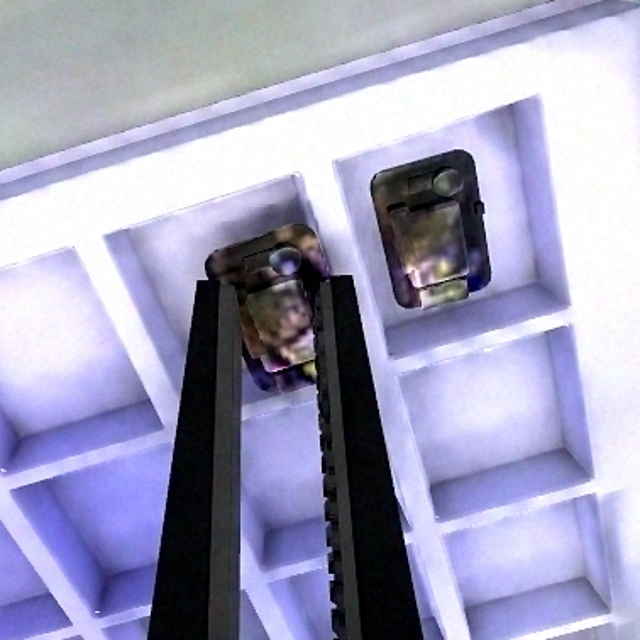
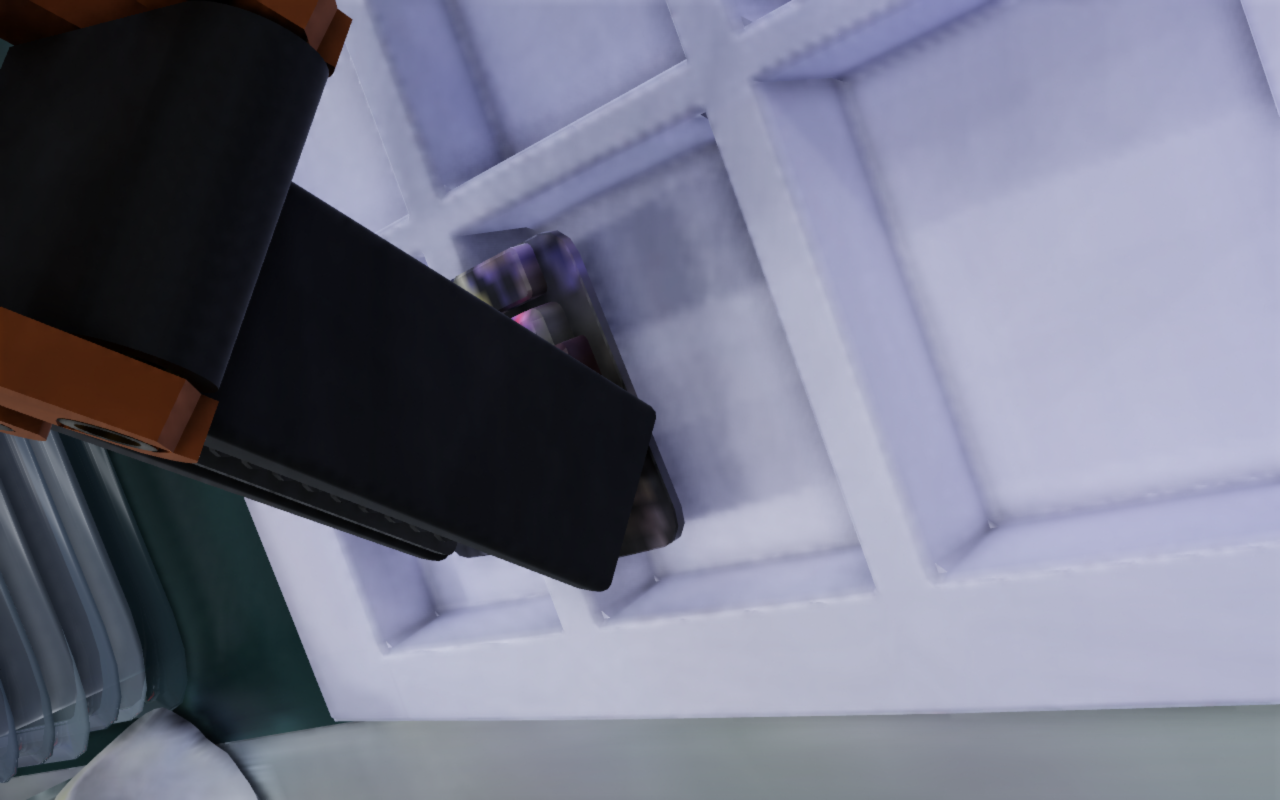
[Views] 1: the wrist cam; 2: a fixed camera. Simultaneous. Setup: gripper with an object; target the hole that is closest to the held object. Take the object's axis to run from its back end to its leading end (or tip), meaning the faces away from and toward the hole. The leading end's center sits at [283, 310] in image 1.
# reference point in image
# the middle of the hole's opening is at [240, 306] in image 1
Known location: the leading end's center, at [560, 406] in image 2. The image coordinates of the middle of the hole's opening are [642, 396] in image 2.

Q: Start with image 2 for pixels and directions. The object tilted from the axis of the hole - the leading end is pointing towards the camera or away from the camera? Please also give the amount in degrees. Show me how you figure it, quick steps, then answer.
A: Leading end at [560, 406]
10 mm back along its center line: [501, 431]
If it were straight, that would be at [500, 430]
The difference has a component of 0.6 px towards the camera
At about 5.26 px/mm, that's 0.6 / 5.26 = 0.1 mm
Its back end leans asin(0.1 / 10) = 1° that way, so its leading end points away from the camera
Final answer: Away, 1°
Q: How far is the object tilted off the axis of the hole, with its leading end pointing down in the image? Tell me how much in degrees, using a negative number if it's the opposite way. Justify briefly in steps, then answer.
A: Leading end at [560, 406]
10 mm back along its center line: [501, 431]
If it were straight, that would be at [500, 430]
The difference has a component of 1.4 px down in the image
At about 8.49 px/mm, that's 1.4 / 8.49 = 0.2 mm
Its back end leans asin(0.2 / 10) = 1° that way, so its leading end points up in the image
Final answer: -1
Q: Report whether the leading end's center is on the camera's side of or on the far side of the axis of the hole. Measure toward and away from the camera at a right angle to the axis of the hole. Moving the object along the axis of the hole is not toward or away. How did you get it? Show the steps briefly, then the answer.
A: Image 2: leading end at [560, 406], hole at [642, 396]
Image 1: leading end at [283, 310], hole at [240, 306]
Let g be the gap along the axis, d the offset away from image 2's camera, and s the offset downward in image 2
s ≈ -2.6 mm
In image 2 it looks 9.8 mm out along the axis: 0.72 g + 0.7 d + 0.01 s = 9.8
In image 1 it looks 10.1 mm across the axis (right is positive): 0.92 d - 0.4 s = 10.1
Solving: g = 4.1 mm, d = 9.8 mm
Final answer: Far side
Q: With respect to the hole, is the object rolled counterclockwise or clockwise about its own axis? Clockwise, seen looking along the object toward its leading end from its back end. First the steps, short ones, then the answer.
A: Across its leading end, its midline runs from [499, 255] to [620, 555]
Matched to the hole, that would run from [502, 254] to [617, 555]
So it's rolled about 2° counterclockwise
Final answer: Counterclockwise
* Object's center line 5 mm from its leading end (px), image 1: [284, 321]
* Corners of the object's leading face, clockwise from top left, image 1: [199, 255], [309, 216], [360, 360], [260, 392]
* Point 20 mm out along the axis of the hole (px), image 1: [239, 354]
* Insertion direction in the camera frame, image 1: [-0.05, -0.35, 0.93]
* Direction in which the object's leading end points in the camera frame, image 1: [-0.04, -0.34, 0.94]
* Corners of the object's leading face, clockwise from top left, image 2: [439, 287], [566, 220], [694, 537], [555, 570]
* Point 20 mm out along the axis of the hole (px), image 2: [521, 446]
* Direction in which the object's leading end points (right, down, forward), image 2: [0.65, -0.29, 0.70]
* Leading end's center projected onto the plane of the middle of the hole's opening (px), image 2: [583, 397]
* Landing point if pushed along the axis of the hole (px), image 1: [282, 301]
